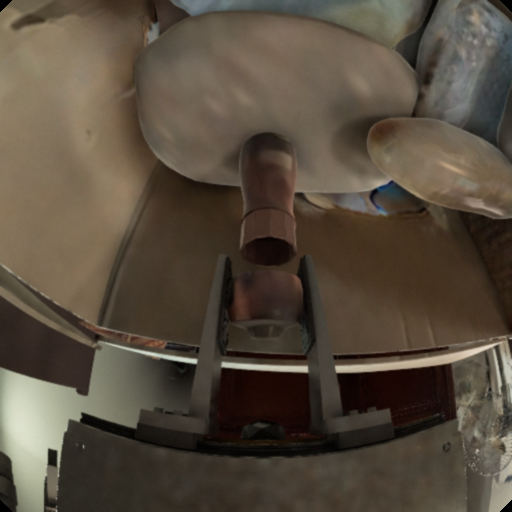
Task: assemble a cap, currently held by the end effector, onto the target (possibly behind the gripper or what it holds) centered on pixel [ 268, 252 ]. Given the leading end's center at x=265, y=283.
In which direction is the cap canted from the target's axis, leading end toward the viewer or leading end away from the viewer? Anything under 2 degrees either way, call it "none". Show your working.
If it were straight, the cap would be seen about 63° from end-on
It's seen about 71° from end-on
Its rear end leans 71 - 63 = 8° away from the viewer, so its leading end points toward the viewer
Answer: Toward
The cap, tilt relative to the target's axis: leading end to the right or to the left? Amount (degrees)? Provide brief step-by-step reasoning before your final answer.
Leading end at x=265, y=283
30 mm back along its center line: x=264, y=337
If it were straight, that would be at x=264, y=336
The difference has a component of 0.3 px to the right
At about 1.97 px/mm, that's 0.3 / 1.97 = 0.2 mm
Its rear end leans asin(0.2 / 30) = 0° that way
Answer: 0 degrees
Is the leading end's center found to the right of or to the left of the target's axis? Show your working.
Leading end at x=265, y=283, target at x=268, y=252
Gap along the axis ≈ 21.4 mm
Pushed straight on, it lands at x=265, y=251
Its miss has a component of 2.6 px to the left
Scale that way ≈ 1.66 px/mm
Offset = 2.6 / 1.66 = 1.6 mm
Answer: Left
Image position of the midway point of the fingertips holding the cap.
x=264, y=268
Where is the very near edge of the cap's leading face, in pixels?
x=265, y=269
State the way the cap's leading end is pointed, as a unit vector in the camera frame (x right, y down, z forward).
[0.02, -0.90, 0.43]
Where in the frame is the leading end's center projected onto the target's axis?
x=268, y=284
